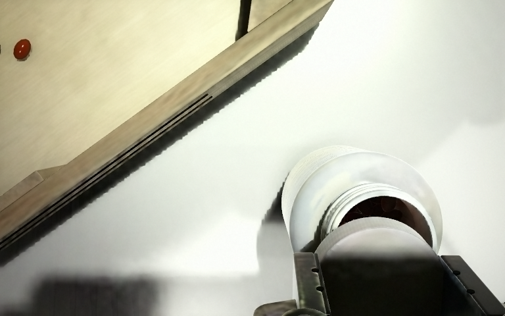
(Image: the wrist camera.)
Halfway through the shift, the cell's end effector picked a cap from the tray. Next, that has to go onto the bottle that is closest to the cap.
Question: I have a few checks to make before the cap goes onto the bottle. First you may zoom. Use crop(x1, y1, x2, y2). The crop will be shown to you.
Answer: crop(270, 106, 480, 316)
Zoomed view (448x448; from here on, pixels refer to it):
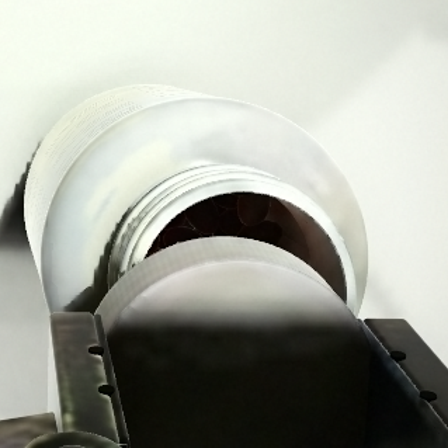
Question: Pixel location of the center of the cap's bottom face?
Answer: [217, 368]
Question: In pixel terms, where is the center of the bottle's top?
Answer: [241, 295]
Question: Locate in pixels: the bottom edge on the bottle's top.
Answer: [239, 410]
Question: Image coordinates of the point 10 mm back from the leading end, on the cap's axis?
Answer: [233, 396]
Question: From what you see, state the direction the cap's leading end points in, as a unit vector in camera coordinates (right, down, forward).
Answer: [0.01, -0.16, 0.99]
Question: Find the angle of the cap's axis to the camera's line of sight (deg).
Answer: 25
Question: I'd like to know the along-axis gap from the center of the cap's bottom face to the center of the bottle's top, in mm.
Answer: 3.9
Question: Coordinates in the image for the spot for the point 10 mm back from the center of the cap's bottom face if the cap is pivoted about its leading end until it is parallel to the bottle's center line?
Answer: [234, 390]
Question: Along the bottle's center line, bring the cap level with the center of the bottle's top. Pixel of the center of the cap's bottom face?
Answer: [212, 361]
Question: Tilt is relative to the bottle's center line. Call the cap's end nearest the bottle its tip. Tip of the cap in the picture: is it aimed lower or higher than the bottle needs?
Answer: higher
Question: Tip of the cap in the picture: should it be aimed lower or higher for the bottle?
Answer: lower
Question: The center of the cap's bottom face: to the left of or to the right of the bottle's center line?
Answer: left
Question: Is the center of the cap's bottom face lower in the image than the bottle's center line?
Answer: yes
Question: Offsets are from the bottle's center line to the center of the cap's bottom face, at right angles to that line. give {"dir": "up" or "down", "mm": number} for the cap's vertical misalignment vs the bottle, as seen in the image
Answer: {"dir": "down", "mm": 9.9}
